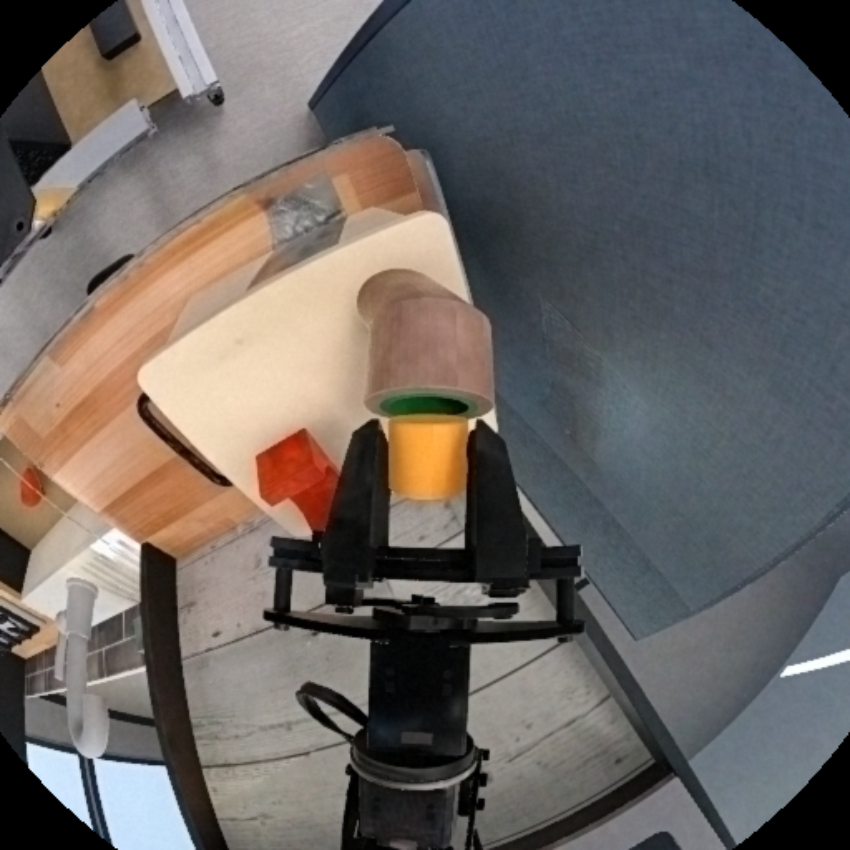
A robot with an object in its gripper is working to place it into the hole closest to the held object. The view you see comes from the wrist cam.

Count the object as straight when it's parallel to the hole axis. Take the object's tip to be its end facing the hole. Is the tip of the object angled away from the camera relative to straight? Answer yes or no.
no

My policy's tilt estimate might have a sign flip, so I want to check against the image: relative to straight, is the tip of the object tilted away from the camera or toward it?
The tip is tilted toward the camera.

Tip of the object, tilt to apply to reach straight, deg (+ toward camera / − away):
-21°

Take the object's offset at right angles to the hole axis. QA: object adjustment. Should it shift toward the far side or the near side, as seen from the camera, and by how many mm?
Far side, 4.8 mm

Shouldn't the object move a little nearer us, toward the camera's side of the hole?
No
